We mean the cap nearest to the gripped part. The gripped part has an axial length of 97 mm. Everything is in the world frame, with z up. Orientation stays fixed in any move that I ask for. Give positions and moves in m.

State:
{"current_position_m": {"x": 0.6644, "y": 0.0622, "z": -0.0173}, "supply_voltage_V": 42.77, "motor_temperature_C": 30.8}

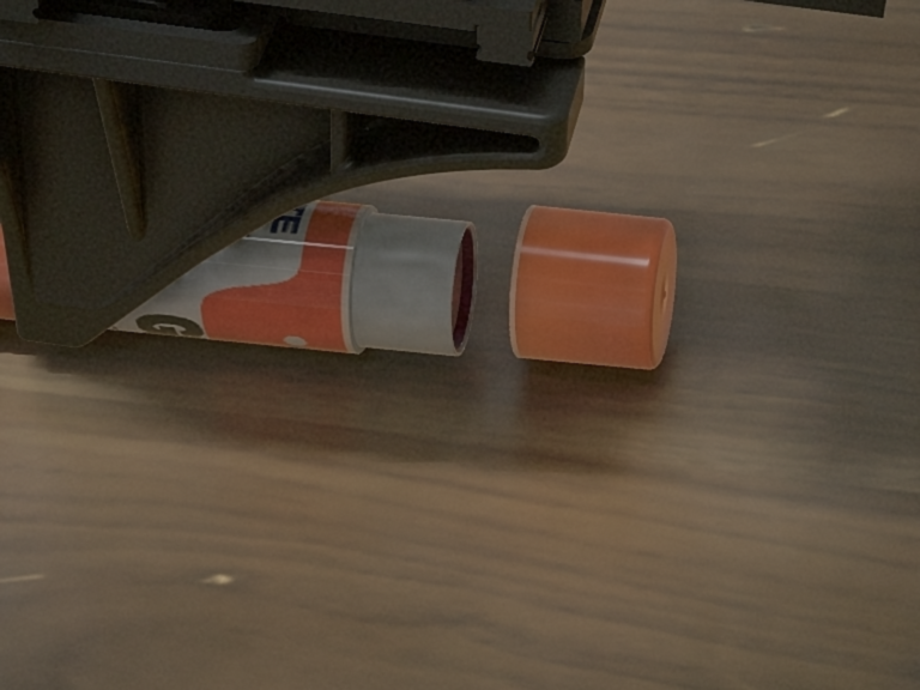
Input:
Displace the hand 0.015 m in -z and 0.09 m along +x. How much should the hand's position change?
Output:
{"x": 0.0900, "y": 0.0000, "z": -0.0150}
